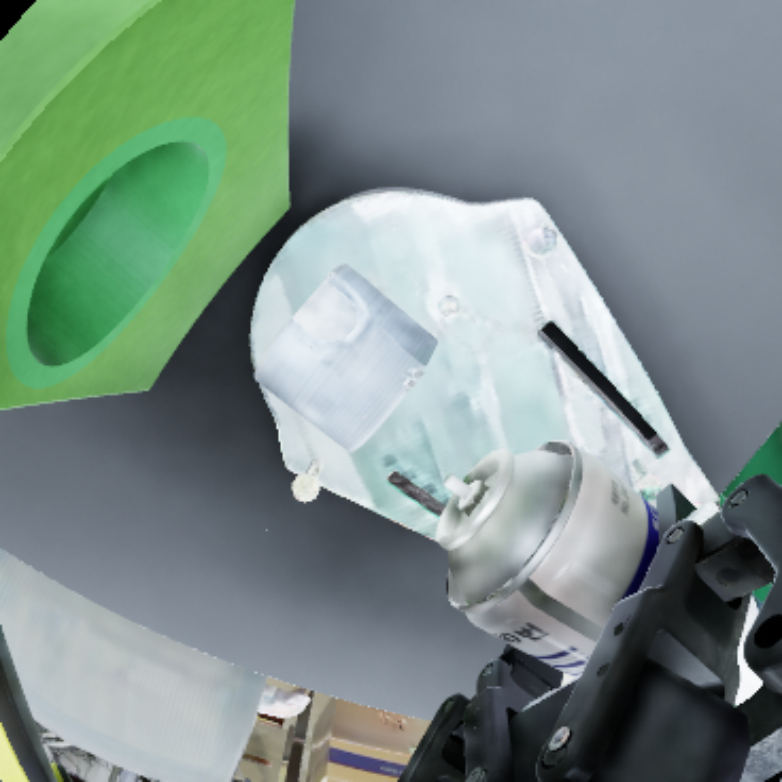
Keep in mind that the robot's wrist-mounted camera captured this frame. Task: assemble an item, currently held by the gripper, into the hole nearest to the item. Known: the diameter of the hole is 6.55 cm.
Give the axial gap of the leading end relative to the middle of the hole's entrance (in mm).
107.6 mm
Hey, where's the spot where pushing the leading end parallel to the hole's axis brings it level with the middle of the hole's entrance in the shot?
(137, 233)
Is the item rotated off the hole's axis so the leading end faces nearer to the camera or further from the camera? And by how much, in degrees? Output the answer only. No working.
further, 8 degrees
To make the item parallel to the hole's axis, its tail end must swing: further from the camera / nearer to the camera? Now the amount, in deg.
further, 8 degrees
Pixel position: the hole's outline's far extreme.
(154, 281)
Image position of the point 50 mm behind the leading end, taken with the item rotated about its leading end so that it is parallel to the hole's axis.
(565, 564)
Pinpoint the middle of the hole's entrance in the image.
(121, 256)
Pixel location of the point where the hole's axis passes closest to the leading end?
(431, 497)
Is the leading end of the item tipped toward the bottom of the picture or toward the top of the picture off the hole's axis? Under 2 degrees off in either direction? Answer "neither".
neither
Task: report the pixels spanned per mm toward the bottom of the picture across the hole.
4.1
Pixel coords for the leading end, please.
(446, 478)
